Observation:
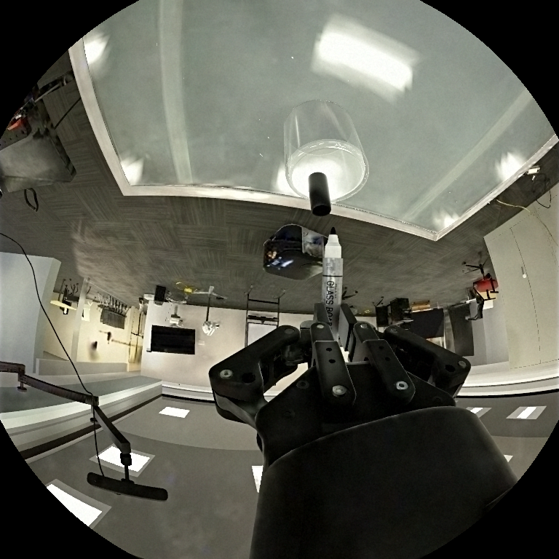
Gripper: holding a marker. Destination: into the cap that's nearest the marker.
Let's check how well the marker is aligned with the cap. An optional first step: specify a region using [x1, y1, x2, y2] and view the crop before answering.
[280, 180, 380, 280]
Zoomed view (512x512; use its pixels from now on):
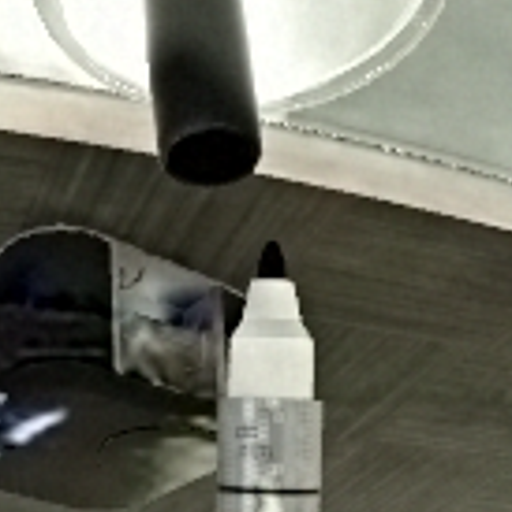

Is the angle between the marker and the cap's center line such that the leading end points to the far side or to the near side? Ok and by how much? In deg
near side, 24°

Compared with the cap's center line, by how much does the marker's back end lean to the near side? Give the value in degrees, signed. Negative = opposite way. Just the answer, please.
-24

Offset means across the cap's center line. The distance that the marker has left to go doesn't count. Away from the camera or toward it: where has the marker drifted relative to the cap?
Away from it

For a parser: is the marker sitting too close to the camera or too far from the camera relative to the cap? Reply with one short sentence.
It is too far from the camera.

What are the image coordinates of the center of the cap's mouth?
(210, 157)

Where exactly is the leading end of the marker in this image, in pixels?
(271, 241)

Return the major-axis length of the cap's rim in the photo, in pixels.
86 px

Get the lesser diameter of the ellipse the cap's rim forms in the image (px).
53 px

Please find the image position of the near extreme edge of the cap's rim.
(206, 130)

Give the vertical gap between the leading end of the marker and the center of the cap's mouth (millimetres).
13.9 mm

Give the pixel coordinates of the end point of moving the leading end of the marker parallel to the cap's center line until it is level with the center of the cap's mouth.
(262, 169)
